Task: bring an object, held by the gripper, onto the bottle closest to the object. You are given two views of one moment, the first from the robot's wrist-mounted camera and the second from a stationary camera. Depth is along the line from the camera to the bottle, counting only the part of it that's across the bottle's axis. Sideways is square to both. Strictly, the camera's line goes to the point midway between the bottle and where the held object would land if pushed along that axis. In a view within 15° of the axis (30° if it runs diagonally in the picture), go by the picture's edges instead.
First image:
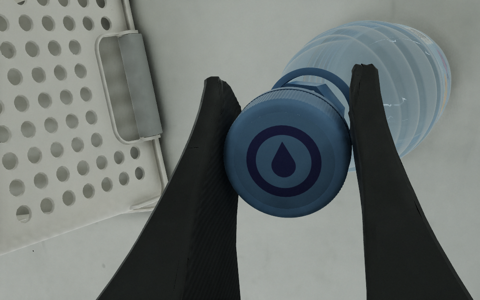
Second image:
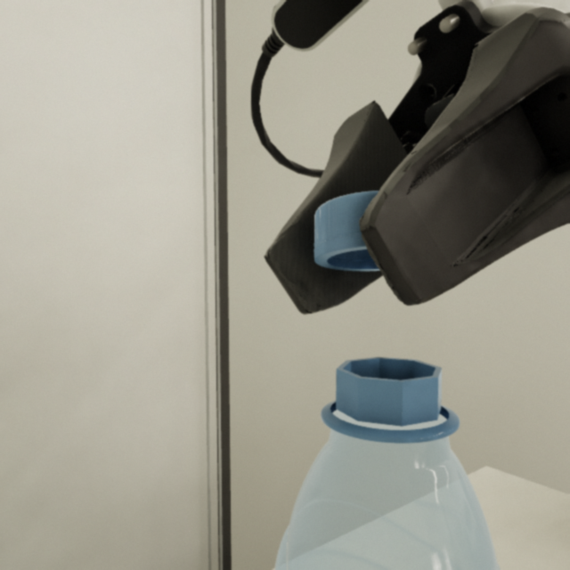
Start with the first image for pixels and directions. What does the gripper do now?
Swing the object's tail end 11.1° toward the top of the picture and 8.5° away from the viewer, pivoting on its leading end. Shift the object 5 mm toward the top of the picture and 6 mm away from the viewer. Then slide it straight on.
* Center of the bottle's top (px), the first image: [297, 122]
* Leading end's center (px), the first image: [291, 145]
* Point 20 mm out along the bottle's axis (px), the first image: [272, 132]
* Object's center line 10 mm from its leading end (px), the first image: [285, 157]
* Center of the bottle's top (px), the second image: [389, 368]
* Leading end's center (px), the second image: [376, 259]
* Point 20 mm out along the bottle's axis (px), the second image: [390, 285]
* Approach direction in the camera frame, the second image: [0.00, 1.00, 0.08]
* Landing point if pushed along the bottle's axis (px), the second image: [375, 361]
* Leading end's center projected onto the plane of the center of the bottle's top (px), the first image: [321, 129]
